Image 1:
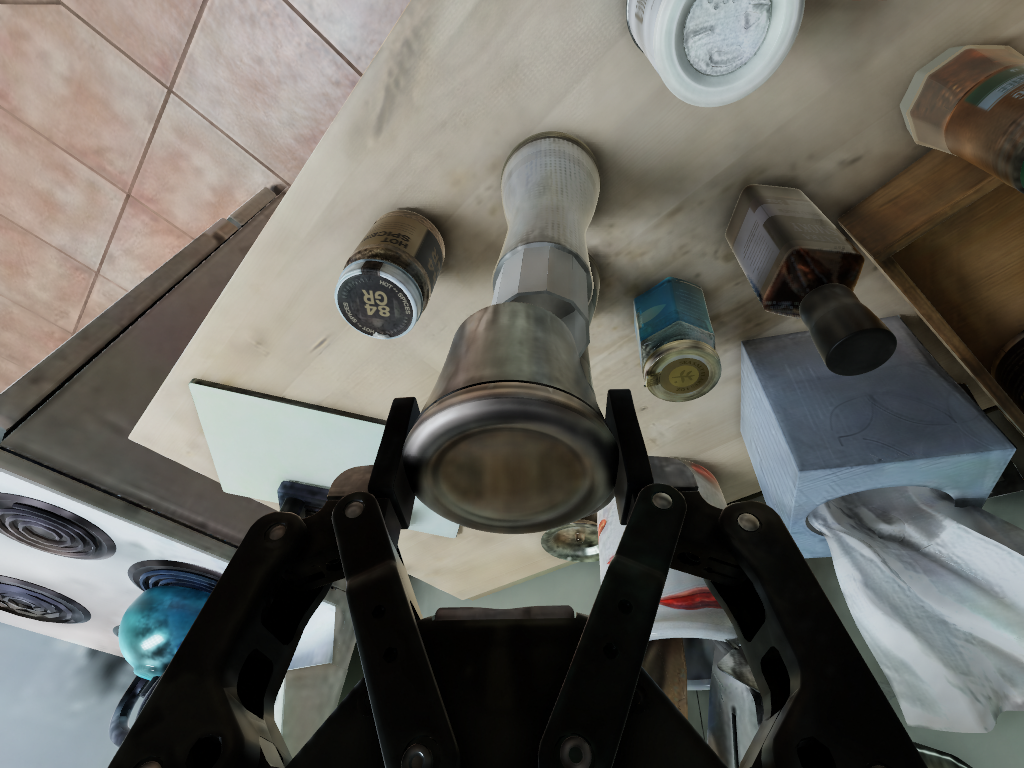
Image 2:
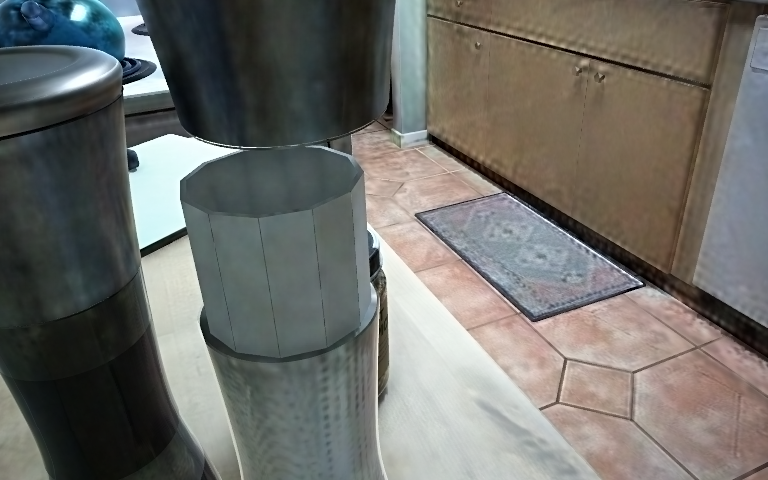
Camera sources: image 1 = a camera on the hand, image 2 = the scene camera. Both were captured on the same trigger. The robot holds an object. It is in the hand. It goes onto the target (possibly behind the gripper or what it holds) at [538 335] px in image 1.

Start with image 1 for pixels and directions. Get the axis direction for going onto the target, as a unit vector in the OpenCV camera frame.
[0.09, -0.68, 0.73]

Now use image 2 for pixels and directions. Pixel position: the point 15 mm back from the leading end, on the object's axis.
[277, 41]

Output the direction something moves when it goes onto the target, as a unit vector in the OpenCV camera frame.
[0.04, 0.87, 0.49]

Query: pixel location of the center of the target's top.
[272, 176]

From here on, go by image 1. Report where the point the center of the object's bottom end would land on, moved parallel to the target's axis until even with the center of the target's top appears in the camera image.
[516, 332]

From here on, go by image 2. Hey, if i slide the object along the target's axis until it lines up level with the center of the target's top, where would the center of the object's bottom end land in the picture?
[293, 162]

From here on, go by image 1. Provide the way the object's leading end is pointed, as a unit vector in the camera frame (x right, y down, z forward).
[0.02, -0.66, 0.75]

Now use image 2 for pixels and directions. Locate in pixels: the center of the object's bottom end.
[286, 106]

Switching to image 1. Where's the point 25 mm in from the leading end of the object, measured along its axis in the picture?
[512, 397]

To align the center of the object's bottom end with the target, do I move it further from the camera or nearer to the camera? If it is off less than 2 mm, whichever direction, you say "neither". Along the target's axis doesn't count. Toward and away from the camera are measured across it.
neither

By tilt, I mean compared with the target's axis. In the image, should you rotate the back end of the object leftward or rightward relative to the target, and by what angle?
Leftward, 4°

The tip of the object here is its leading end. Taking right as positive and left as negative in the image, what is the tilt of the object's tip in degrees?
-4°

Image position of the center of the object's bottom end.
[513, 354]

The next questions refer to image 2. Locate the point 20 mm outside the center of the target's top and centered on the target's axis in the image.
[260, 91]

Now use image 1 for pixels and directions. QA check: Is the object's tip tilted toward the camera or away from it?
The tip is tilted 2° away from the camera.

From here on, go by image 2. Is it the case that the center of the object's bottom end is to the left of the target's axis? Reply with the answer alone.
no

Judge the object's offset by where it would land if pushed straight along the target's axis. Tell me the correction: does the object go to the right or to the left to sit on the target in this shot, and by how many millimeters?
To the left, 5.4 millimeters
